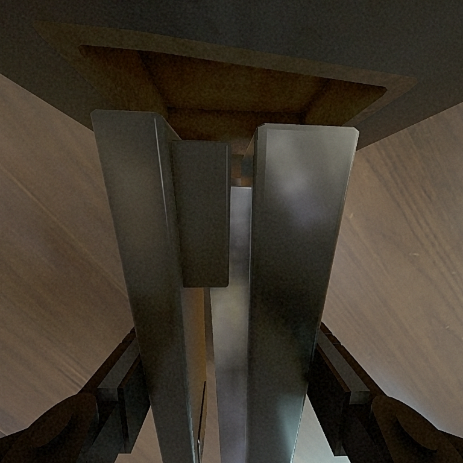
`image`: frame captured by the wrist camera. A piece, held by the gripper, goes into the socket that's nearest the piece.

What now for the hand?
Tilt the piece's tail end 7° closer to the camera, pivoting on its leading end. Move the piece 2.1 mm right. Then push it straight in.
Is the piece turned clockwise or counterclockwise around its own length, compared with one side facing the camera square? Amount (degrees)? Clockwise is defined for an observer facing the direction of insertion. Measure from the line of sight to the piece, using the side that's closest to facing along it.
Clockwise, 2°
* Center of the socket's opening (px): (240, 129)
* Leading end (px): (232, 146)
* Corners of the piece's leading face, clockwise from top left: (84, 105), (376, 119), (291, 162), (167, 158)
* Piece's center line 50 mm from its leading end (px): (229, 288)
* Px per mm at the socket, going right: 3.4
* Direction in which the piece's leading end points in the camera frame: [0.02, -0.97, -0.26]
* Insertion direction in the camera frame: [0.02, -0.99, -0.14]
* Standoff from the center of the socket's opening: 4.5 mm
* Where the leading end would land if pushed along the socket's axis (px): (233, 129)
